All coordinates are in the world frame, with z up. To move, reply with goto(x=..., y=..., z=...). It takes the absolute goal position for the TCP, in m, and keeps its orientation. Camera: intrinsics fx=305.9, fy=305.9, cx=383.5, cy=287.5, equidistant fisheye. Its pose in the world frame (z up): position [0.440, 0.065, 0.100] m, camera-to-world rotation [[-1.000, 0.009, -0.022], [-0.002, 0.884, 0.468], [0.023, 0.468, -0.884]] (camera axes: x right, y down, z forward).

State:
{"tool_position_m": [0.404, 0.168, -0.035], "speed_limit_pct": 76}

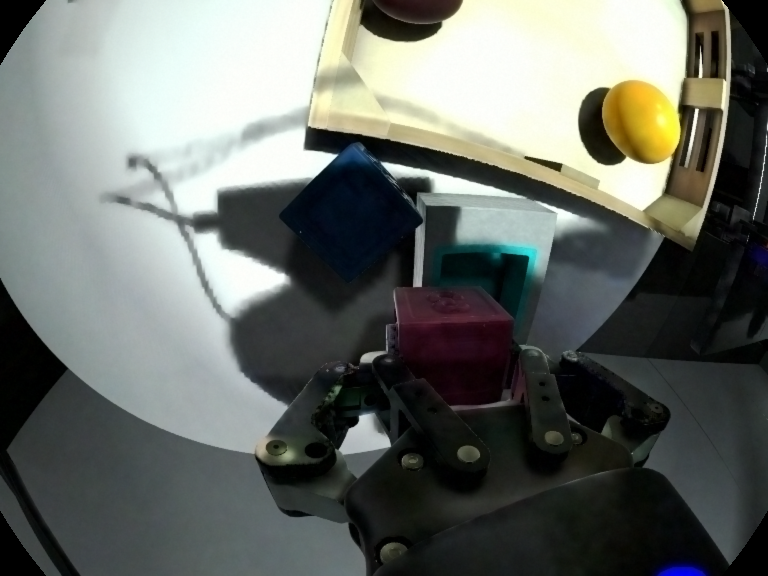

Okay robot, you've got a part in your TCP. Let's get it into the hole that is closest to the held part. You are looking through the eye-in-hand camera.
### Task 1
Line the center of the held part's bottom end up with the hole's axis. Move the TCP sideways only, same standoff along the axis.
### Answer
goto(x=0.374, y=0.152, z=-0.035)
